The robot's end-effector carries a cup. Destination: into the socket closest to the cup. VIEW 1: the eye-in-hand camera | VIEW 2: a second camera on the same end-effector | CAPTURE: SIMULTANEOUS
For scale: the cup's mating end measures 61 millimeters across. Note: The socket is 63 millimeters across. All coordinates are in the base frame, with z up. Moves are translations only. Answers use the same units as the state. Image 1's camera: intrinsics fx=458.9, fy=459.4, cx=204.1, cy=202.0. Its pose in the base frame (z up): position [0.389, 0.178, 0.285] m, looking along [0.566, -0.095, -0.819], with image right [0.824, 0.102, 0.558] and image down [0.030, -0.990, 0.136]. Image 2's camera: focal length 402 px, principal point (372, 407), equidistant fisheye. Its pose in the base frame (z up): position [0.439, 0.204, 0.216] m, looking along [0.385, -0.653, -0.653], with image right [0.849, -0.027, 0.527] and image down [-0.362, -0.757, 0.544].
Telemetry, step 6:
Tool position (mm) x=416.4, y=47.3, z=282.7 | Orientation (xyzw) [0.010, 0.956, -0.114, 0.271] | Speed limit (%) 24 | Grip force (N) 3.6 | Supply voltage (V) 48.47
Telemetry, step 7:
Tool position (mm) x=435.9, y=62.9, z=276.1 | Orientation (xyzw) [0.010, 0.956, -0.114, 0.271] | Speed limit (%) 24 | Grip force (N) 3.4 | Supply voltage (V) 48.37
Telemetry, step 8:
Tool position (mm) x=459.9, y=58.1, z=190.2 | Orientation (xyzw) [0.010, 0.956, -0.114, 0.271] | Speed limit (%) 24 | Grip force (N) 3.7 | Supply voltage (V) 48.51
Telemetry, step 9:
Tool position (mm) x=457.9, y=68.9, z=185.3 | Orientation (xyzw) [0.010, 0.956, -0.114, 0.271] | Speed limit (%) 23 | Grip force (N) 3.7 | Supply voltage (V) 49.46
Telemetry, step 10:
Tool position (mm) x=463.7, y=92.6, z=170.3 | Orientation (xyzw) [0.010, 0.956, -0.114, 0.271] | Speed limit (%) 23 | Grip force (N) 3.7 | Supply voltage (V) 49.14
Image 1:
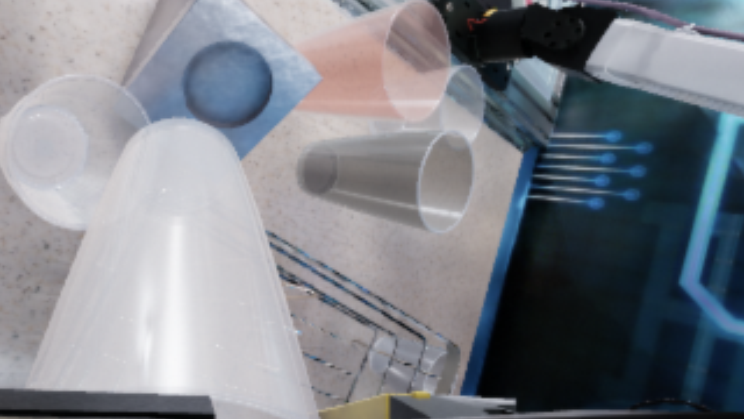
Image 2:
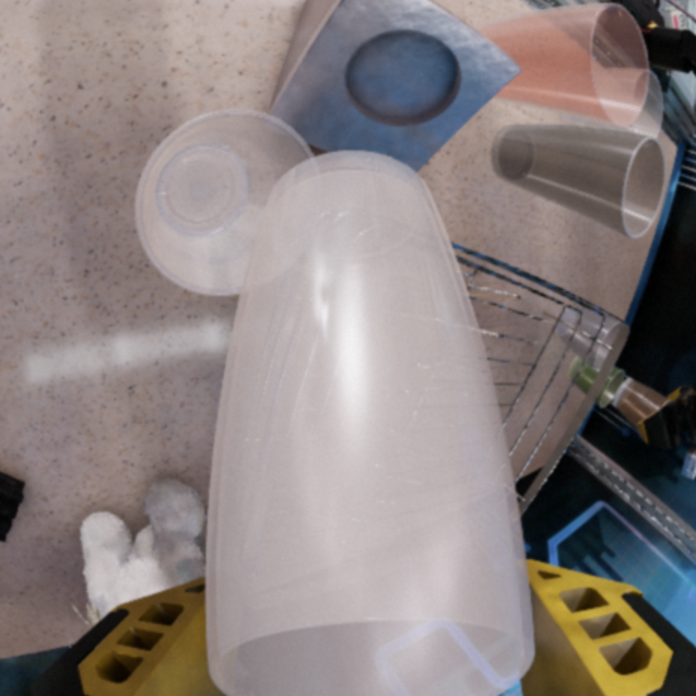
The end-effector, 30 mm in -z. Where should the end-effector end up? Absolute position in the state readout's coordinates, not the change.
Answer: x=463.7, y=92.6, z=140.3
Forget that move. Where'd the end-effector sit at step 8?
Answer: x=459.9, y=58.1, z=190.2
